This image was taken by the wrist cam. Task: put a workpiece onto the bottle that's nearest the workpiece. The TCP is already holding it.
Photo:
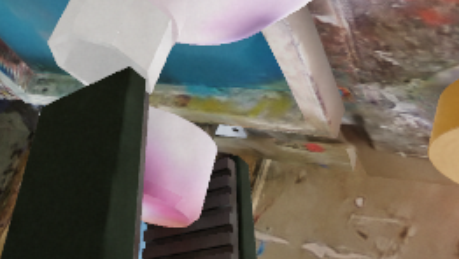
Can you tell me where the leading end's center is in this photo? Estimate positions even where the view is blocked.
(154, 134)
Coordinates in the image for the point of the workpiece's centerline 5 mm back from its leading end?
(147, 156)
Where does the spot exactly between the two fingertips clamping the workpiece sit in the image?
(149, 150)
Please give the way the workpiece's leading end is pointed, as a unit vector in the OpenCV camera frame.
[0.32, -0.88, 0.34]
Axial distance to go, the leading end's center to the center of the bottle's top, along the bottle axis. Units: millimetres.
4.2 mm
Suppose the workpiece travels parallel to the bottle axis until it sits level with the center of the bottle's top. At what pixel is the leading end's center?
(161, 117)
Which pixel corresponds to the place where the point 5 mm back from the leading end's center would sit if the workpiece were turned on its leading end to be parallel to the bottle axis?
(146, 155)
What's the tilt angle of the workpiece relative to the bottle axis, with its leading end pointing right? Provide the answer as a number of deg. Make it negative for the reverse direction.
-5
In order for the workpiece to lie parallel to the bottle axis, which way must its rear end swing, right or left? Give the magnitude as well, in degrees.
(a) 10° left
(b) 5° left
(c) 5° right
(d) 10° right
b
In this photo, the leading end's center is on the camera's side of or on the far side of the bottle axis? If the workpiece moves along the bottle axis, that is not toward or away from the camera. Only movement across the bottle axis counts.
far side
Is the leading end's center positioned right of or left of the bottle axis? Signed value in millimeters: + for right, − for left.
15.8
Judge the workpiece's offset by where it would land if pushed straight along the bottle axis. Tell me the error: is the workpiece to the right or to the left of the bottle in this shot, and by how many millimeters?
To the right, 15.8 millimeters
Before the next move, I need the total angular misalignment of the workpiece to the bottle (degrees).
5°
